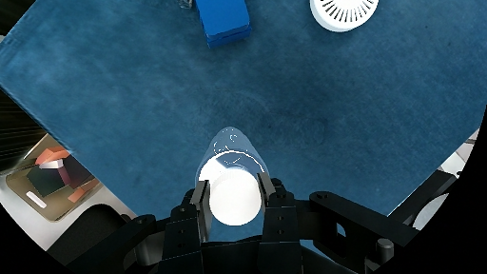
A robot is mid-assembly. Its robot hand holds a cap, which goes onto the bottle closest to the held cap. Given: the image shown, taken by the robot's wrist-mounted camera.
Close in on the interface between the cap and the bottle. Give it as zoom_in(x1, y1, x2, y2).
zoom_in(170, 140, 270, 240)
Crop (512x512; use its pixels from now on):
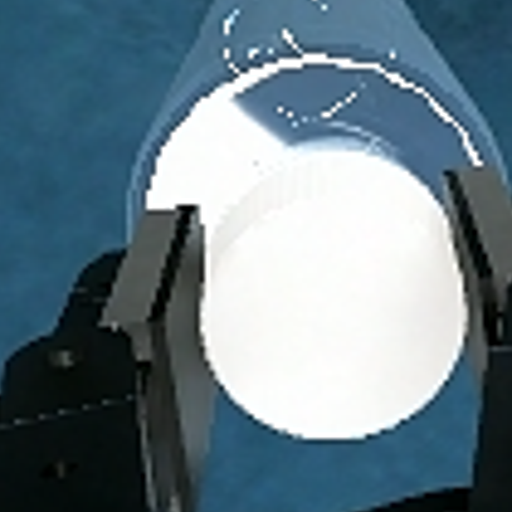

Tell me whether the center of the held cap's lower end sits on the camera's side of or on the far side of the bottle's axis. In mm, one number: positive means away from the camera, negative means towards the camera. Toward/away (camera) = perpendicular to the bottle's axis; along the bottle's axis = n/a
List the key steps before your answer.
Leading end at x=331, y=268, bottle at x=330, y=253
Gap along the axis ≈ 16.3 mm
Pushed straight on, it lands at x=329, y=230
Its miss has a component of 22.8 px towards the camera
Scale that way ≈ 7.0 px/mm
Offset = 22.8 / 7.0 = 3.3 mm
Final answer: -3.3

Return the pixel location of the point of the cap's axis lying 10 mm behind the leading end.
x=333, y=305

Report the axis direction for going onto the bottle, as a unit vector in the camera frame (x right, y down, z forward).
[-0.05, -0.11, 0.99]

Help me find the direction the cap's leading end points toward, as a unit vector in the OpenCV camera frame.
[-0.06, -0.23, 0.97]

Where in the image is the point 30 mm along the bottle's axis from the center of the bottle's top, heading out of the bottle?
x=334, y=333

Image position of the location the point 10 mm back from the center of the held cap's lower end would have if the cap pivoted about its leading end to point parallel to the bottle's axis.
x=332, y=295
